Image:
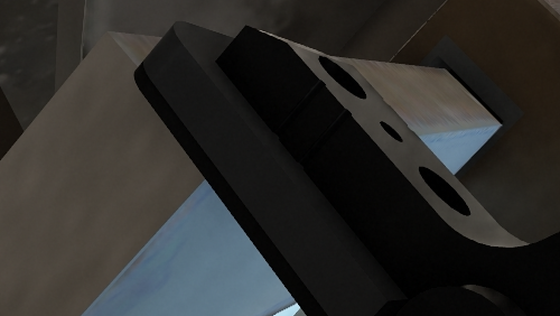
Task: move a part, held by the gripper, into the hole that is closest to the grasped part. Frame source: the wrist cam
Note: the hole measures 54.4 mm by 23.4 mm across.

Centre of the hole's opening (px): (396, 163)
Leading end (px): (403, 170)
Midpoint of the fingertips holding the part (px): (66, 264)
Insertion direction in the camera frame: [0.34, 0.10, 0.94]
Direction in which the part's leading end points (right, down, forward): [0.34, 0.09, 0.94]
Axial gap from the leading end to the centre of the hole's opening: 8.0 mm
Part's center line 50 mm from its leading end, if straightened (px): (331, 185)
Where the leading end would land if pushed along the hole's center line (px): (412, 168)
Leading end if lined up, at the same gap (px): (387, 165)
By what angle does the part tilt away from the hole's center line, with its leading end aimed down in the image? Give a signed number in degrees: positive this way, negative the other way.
0
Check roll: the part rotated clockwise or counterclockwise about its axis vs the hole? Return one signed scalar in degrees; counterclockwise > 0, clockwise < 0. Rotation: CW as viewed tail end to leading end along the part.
0
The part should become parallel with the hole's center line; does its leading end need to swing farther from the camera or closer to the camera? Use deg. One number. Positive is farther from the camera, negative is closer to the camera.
0
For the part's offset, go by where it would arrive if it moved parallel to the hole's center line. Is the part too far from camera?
No
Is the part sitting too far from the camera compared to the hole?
No
